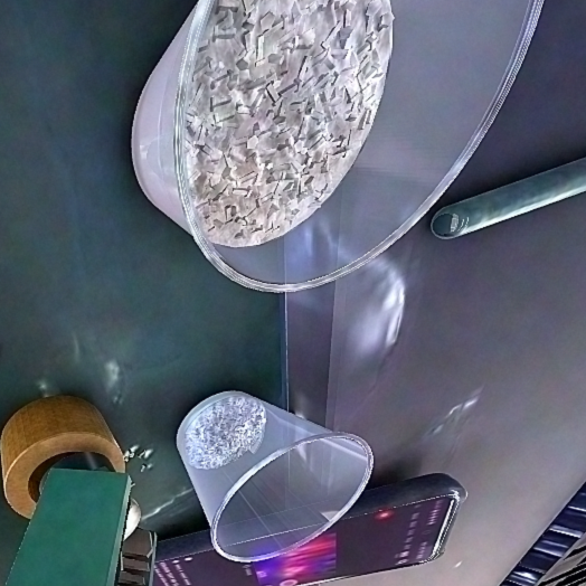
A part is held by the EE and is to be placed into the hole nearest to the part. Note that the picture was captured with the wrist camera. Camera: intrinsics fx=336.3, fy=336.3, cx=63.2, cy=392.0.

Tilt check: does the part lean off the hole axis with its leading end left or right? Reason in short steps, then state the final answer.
Leading end at (76, 478)
10 mm back along its center line: (85, 500)
If it were straight, that would be at (83, 499)
The difference has a component of 1.8 px right
At about 2.93 px/mm, that's 1.8 / 2.93 = 0.6 mm
Its tail end leans asin(0.6 / 10) = 3° that way, so its leading end points left
Answer: left

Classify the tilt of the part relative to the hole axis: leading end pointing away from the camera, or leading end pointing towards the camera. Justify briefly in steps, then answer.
If it were straight, the part would be seen about 48° from end-on
It's seen about 53° from end-on
Its tail end leans 53 - 48 = 5° away from the camera, so its leading end points towards the camera
Answer: towards

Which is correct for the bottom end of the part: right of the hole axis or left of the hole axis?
right

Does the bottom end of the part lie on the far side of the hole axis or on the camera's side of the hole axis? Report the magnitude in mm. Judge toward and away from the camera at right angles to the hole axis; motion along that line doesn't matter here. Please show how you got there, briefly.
Leading end at (76, 478), hole at (67, 481)
Gap along the axis ≈ 2.2 mm
Pushed straight in, it lands at (74, 473)
Its miss has a component of 5.2 px towards the camera
Scale that way ≈ 1.85 px/mm
Offset = 5.2 / 1.85 = 2.8 mm
Answer: 2.8 mm to the camera's side

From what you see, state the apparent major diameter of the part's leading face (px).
77

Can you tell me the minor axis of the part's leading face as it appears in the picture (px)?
47

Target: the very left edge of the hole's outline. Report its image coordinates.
(29, 494)

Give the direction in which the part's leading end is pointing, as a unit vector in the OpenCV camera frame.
[-0.29, -0.57, 0.77]

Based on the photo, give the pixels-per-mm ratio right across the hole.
2.7
